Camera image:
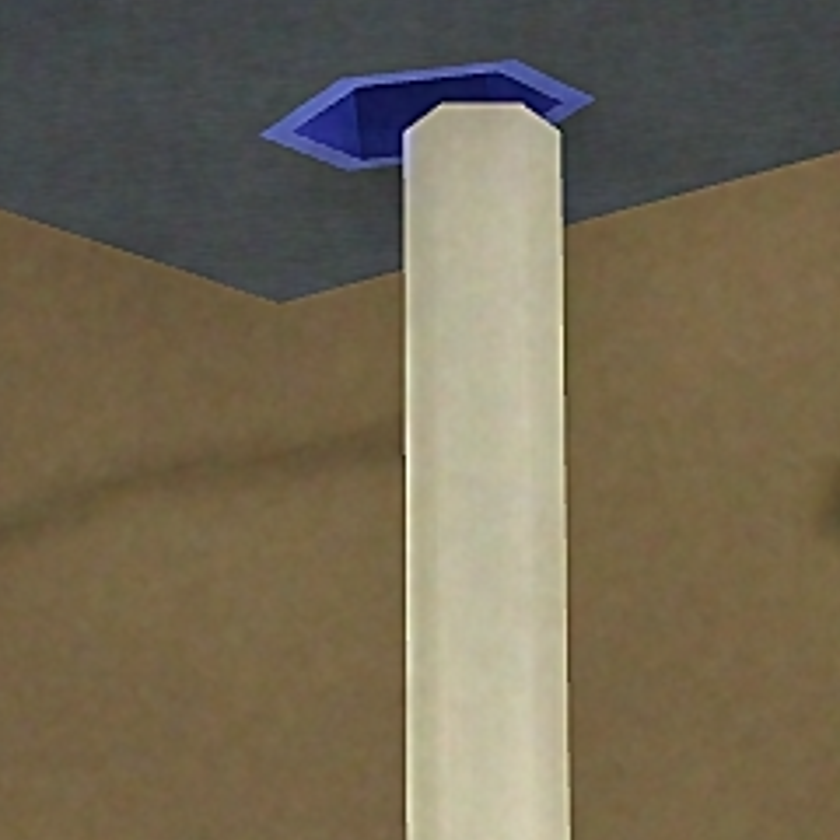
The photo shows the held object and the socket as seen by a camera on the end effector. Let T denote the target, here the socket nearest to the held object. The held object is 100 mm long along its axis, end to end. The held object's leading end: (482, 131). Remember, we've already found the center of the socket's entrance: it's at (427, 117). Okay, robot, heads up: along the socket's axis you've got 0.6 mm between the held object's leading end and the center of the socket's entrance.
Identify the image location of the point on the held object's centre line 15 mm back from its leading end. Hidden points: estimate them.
(486, 601)
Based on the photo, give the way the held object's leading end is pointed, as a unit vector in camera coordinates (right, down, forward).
[-0.02, -0.98, 0.19]
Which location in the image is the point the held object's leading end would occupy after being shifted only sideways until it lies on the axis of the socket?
(429, 135)
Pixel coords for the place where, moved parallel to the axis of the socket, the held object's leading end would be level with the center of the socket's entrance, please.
(480, 113)
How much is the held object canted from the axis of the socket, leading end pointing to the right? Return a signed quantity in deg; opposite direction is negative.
6
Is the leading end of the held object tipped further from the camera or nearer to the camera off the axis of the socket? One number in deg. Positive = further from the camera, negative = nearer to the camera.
6
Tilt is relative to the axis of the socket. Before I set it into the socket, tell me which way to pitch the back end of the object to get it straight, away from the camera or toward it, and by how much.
Away from the camera by 6°
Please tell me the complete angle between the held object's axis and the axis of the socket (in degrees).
8
